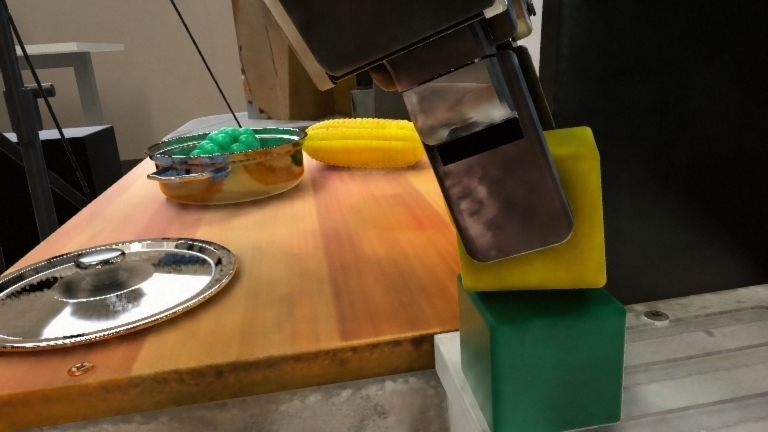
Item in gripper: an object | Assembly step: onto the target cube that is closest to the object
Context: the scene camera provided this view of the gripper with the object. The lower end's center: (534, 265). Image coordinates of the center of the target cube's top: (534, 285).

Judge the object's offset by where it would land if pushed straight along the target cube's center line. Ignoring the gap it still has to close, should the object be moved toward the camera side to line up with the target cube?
Yes

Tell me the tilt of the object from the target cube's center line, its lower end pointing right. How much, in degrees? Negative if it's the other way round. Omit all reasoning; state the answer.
6

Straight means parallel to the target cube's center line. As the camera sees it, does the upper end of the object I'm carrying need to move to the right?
Yes

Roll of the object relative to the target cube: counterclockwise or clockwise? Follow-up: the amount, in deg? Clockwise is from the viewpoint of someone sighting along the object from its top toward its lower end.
24° clockwise

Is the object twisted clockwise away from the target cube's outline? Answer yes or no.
Yes

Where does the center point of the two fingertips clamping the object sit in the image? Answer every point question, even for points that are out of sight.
(523, 223)

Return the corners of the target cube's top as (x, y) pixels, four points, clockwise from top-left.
(455, 268), (567, 256), (630, 306), (492, 323)

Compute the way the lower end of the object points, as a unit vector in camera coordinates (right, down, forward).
[0.17, 0.95, 0.27]

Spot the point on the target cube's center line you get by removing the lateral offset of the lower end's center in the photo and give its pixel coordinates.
(534, 274)

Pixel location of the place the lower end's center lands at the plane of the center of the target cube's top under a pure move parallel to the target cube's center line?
(534, 276)
